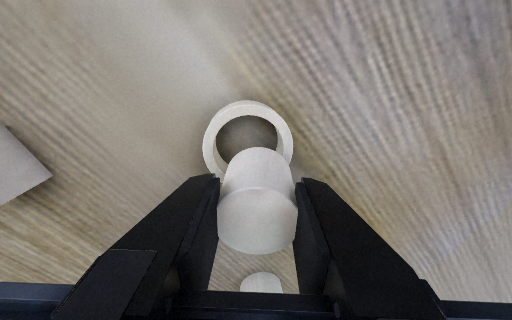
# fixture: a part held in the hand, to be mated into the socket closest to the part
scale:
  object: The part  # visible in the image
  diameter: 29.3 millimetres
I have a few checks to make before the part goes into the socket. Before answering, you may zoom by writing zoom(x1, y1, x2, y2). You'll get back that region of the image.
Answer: zoom(170, 80, 330, 240)
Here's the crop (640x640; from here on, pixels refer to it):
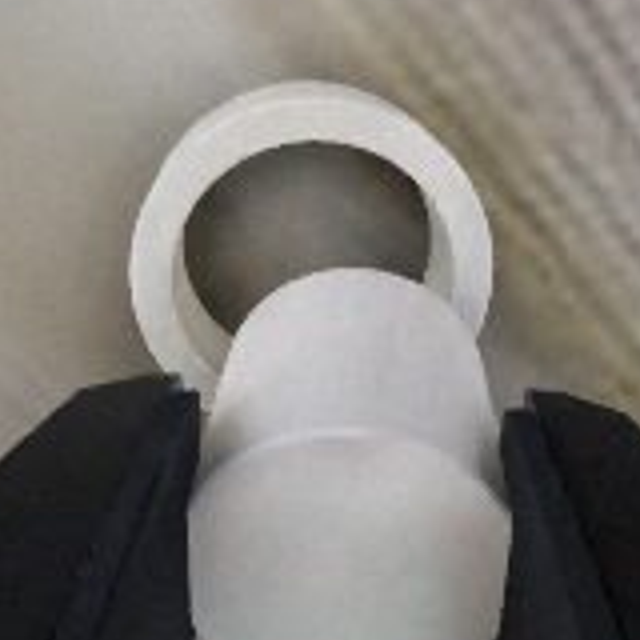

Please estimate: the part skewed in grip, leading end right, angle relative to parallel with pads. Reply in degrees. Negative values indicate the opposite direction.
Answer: 0

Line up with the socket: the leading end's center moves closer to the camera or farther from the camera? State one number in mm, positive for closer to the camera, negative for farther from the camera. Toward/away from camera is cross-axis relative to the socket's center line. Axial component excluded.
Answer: 11.2

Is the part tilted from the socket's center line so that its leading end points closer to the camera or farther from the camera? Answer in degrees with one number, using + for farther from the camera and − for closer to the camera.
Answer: -3

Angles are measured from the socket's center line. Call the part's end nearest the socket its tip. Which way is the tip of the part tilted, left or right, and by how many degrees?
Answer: Right, 8 degrees

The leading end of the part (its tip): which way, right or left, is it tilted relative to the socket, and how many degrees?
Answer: Right, 8°
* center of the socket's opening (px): (315, 284)
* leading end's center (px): (354, 385)
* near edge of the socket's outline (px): (284, 143)
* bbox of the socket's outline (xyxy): [170, 140, 455, 410]
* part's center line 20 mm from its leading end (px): (349, 495)
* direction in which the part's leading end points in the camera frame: [0.03, -0.45, 0.89]
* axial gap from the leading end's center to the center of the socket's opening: 4.8 mm
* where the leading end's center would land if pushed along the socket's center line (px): (349, 367)
